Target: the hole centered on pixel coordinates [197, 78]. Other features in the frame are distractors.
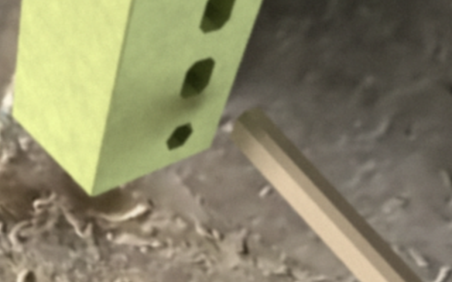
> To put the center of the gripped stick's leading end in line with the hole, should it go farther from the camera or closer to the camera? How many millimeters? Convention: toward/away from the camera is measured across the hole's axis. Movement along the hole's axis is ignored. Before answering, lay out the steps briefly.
Leading end at (245, 124), hole at (197, 78)
Gap along the axis ≈ 13.1 mm
Pushed straight in, it lands at (210, 91)
Its miss has a component of 18.2 px farther from the camera
Scale that way ≈ 2.04 px/mm
Offset = 18.2 / 2.04 = 8.9 mm
Final answer: closer, 8.9 mm

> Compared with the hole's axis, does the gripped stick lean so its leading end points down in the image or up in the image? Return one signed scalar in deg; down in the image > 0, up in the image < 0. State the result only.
-4
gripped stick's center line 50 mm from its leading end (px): (378, 267)
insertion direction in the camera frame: [-0.71, -0.68, 0.21]
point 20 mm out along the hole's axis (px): (254, 130)
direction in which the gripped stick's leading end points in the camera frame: [-0.65, -0.72, 0.24]
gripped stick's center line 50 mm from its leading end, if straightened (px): (390, 258)
